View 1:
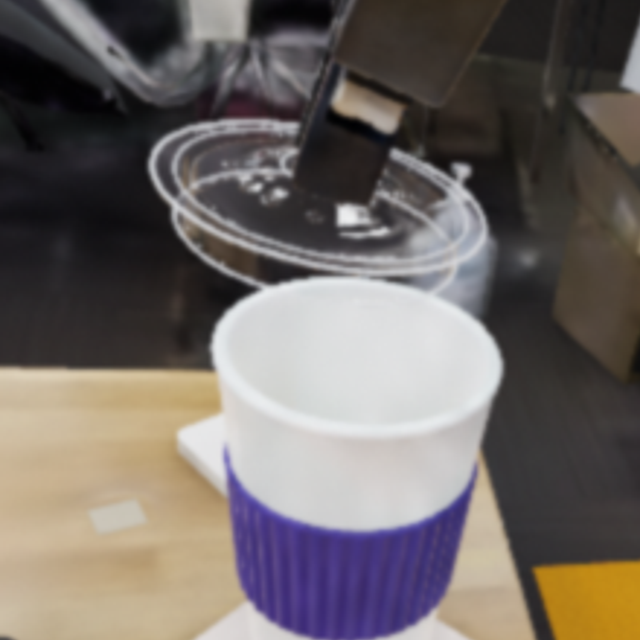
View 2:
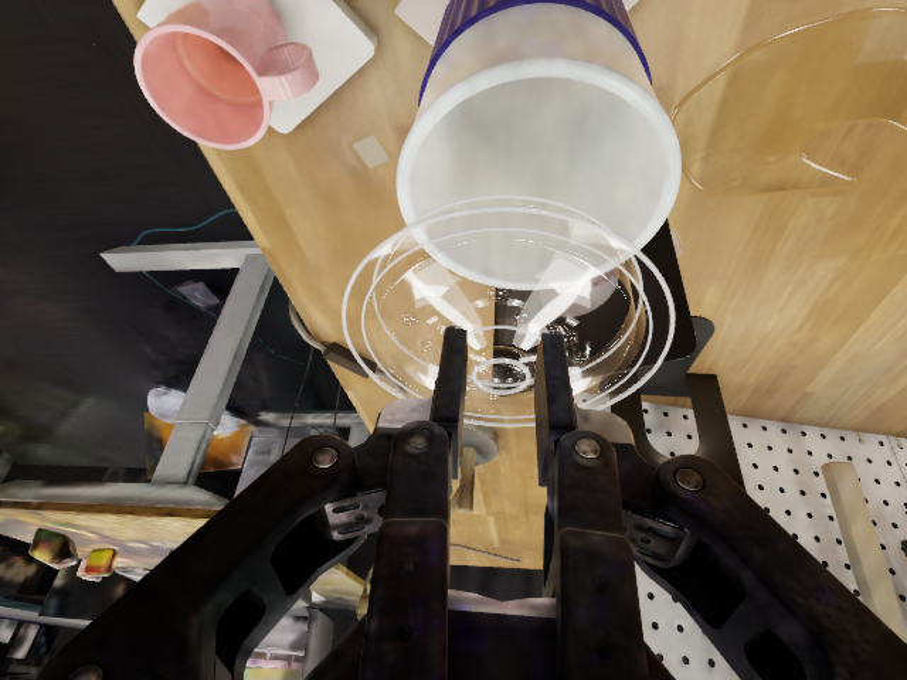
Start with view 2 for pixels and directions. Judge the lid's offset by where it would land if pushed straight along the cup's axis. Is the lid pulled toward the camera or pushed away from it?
pushed

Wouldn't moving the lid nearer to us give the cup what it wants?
Yes

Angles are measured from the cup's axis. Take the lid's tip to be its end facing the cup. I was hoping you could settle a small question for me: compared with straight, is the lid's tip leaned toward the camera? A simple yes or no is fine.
No

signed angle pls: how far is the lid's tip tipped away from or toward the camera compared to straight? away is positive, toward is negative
+5°

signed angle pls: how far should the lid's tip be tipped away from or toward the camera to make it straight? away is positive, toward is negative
-5°

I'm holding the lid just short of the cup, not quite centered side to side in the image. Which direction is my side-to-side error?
Leftward.

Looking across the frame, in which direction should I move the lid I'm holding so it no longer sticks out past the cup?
To the right.

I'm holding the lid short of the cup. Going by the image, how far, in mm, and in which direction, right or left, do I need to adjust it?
9.3 mm, right
